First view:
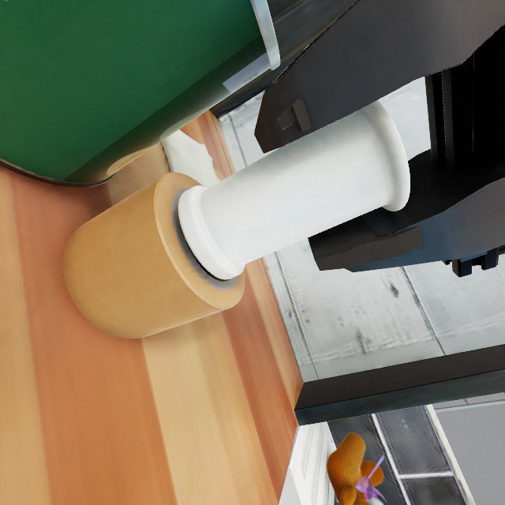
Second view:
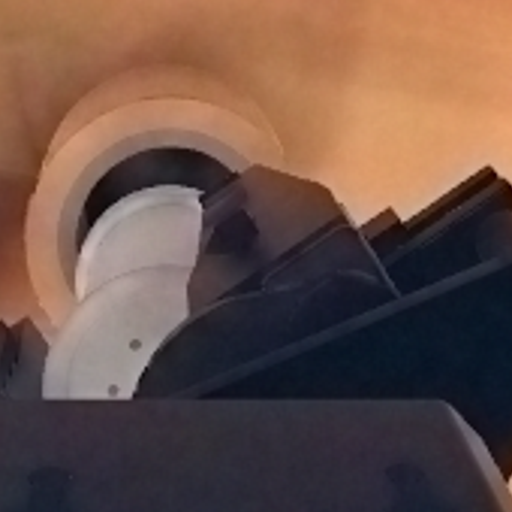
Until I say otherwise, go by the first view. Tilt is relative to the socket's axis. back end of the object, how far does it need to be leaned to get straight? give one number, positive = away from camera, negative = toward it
-2°
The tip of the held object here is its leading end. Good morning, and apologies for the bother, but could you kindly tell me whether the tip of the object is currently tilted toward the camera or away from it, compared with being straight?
Toward
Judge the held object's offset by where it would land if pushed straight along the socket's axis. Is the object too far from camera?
No
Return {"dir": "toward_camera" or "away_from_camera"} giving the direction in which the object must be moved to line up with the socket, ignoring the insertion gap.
{"dir": "away_from_camera"}
